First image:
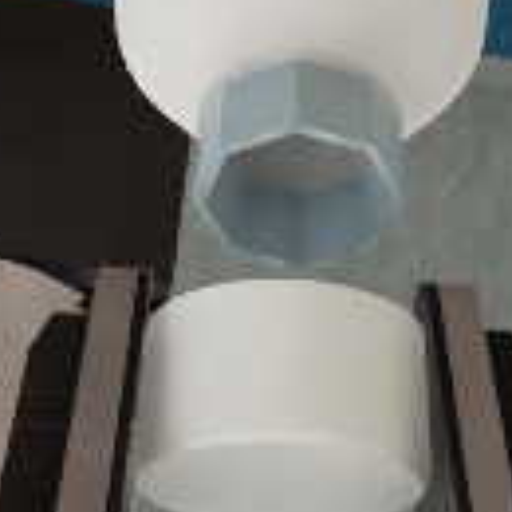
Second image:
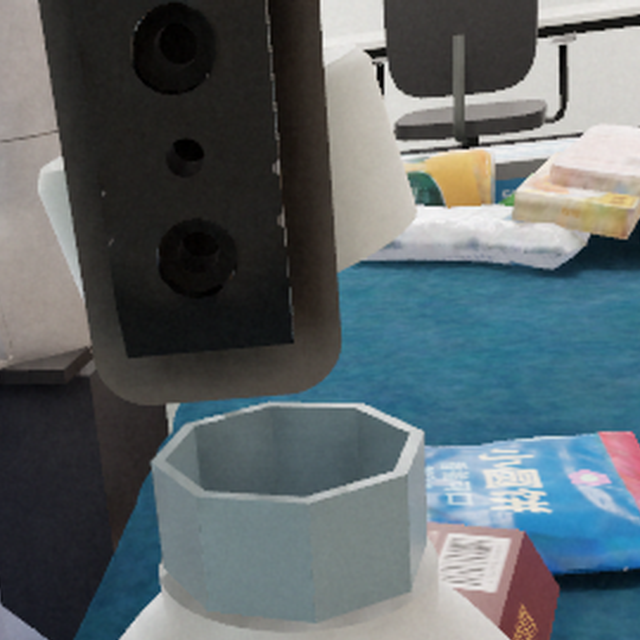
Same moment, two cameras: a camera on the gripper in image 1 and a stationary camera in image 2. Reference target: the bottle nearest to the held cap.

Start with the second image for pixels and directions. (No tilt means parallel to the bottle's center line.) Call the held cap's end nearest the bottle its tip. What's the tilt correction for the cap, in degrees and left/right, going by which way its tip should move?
14° left

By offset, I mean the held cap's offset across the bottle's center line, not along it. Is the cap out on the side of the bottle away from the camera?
Yes

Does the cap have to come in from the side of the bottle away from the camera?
Yes

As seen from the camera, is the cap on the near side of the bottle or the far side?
far

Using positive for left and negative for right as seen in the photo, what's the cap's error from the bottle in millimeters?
+2.5 mm

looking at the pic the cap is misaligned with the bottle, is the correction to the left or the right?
to the right
